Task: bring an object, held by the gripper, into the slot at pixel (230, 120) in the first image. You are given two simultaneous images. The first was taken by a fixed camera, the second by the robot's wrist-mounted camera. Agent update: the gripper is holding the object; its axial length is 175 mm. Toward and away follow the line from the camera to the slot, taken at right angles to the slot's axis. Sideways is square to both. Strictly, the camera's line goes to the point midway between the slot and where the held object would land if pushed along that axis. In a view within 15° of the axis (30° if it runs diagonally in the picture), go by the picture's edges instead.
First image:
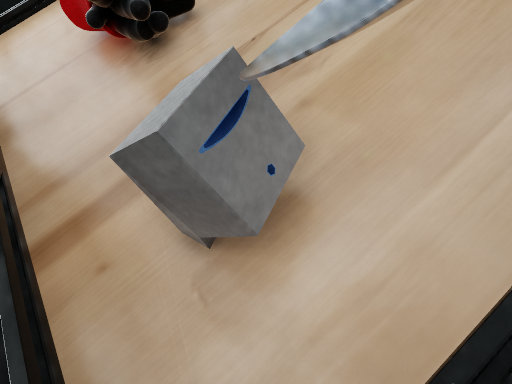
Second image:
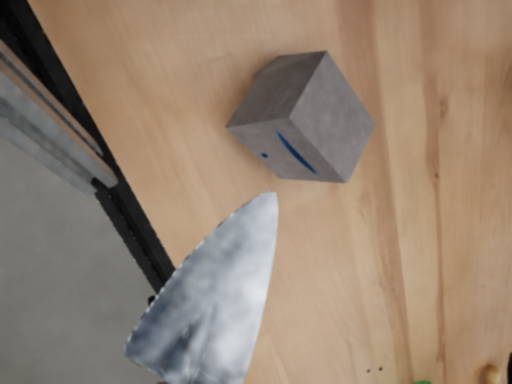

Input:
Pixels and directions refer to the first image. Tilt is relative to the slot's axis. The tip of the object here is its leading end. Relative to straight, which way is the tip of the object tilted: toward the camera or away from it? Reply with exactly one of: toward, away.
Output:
away
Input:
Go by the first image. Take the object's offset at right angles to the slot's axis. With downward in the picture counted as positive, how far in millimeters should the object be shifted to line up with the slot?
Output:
+10.5 mm
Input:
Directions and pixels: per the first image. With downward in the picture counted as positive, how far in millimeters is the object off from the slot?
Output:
-10.5 mm
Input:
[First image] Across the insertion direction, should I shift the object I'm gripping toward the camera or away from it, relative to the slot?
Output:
I should shift it away from the camera.
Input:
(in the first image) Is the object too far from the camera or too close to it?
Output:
Too close to the camera, by 16.3 mm.
